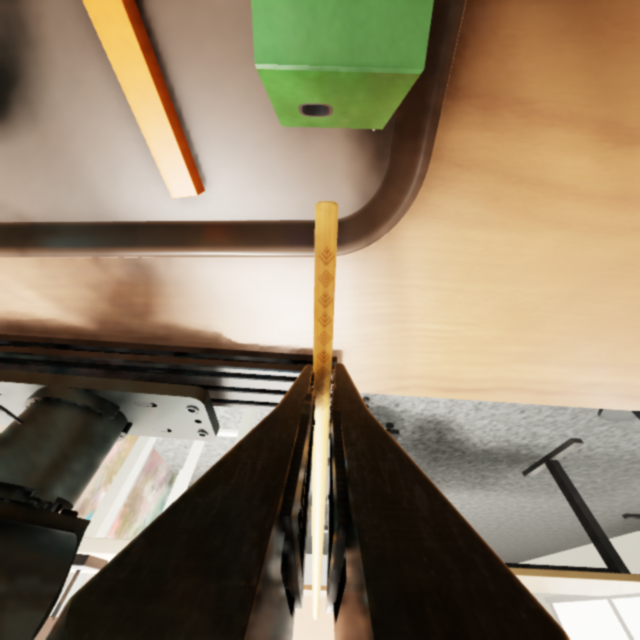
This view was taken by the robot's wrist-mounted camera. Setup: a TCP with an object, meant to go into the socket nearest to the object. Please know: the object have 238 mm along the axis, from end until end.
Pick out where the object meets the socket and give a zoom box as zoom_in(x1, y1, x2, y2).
zoom_in(220, 50, 490, 320)
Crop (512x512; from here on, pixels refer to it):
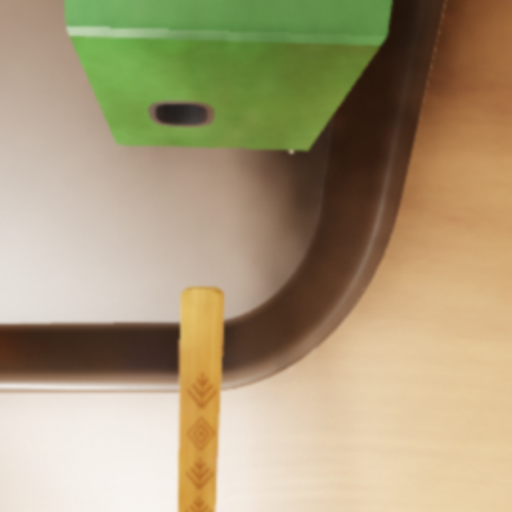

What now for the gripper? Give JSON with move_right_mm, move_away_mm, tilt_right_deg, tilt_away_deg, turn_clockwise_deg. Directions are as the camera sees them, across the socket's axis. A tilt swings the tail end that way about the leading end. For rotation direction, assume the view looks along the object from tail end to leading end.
{"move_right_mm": -3.8, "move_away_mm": 4.3, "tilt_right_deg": 0, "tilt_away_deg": 1, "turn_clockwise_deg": 0}

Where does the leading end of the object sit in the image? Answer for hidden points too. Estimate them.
(202, 287)

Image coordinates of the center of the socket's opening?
(181, 114)

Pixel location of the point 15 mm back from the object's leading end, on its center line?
(200, 386)

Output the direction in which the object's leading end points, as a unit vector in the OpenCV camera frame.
[0.02, -0.93, -0.36]

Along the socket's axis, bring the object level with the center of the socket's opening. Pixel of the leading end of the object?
(208, 103)
